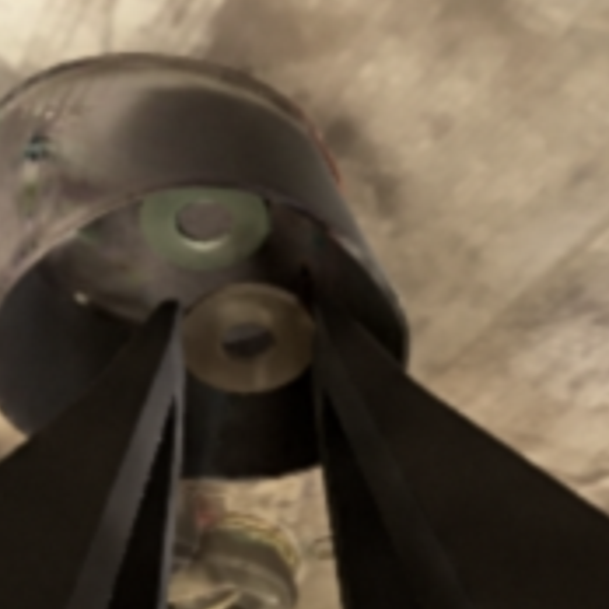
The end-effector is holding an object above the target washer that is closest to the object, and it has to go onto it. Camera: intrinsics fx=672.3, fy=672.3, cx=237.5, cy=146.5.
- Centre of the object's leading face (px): [247, 335]
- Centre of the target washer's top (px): [205, 223]
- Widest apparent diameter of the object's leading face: 138 px
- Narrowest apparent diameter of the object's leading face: 102 px
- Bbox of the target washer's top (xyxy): [139, 170, 271, 270]
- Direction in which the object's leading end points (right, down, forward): [-0.02, -0.49, 0.87]
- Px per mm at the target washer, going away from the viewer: 3.8
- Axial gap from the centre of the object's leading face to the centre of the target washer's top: 26.4 mm
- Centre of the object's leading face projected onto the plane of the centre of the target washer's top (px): [243, 230]

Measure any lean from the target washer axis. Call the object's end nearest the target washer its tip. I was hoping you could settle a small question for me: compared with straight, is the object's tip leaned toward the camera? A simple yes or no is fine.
No

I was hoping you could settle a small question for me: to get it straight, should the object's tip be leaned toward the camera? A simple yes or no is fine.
Yes

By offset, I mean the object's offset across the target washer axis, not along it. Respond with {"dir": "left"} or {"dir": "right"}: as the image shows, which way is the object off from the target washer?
{"dir": "right"}

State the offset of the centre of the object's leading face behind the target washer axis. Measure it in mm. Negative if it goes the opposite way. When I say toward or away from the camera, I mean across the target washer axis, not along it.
1.9

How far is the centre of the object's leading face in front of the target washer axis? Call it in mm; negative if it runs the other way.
-1.9
